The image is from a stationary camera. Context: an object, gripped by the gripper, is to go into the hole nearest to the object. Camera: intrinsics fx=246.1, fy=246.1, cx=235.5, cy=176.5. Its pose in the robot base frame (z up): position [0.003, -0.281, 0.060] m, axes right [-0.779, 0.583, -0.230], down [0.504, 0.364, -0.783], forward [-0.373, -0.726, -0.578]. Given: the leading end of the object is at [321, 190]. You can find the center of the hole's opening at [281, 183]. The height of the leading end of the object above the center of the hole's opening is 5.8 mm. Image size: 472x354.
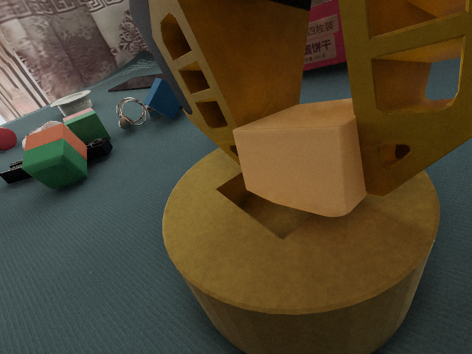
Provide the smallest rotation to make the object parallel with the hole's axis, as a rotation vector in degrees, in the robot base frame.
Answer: [-12, 9, 0]

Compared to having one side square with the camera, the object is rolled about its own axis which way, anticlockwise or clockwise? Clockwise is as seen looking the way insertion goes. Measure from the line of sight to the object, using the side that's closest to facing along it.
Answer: Clockwise

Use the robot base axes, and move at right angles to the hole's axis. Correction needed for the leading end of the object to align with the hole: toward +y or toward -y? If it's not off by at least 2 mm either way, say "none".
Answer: -y

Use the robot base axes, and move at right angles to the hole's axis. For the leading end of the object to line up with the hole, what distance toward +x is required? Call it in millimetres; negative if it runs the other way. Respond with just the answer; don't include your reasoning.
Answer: 0.4

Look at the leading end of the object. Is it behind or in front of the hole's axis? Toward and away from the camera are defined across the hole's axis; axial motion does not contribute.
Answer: In front

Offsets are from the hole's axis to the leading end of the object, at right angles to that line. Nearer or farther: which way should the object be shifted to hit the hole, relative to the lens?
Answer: Farther

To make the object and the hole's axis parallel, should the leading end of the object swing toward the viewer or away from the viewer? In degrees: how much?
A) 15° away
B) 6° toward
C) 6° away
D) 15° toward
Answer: A

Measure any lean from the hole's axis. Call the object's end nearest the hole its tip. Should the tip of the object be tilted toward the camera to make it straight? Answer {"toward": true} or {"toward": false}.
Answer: {"toward": false}

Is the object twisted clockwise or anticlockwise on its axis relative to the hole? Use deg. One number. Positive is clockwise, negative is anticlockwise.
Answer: -9

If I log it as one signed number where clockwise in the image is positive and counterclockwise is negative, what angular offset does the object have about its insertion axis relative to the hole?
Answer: -9°

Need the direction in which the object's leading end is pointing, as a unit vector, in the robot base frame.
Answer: [0.15, 0.21, -0.97]

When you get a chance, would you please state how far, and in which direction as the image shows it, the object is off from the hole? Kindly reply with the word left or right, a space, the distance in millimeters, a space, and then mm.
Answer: right 12.8 mm

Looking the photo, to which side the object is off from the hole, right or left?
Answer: Right
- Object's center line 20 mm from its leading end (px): [313, 126]
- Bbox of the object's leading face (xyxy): [259, 169, 387, 224]
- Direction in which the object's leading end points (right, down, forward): [0.22, 0.91, 0.35]
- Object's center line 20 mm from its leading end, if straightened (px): [319, 132]
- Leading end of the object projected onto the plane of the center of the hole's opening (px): [321, 203]
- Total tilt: 15°
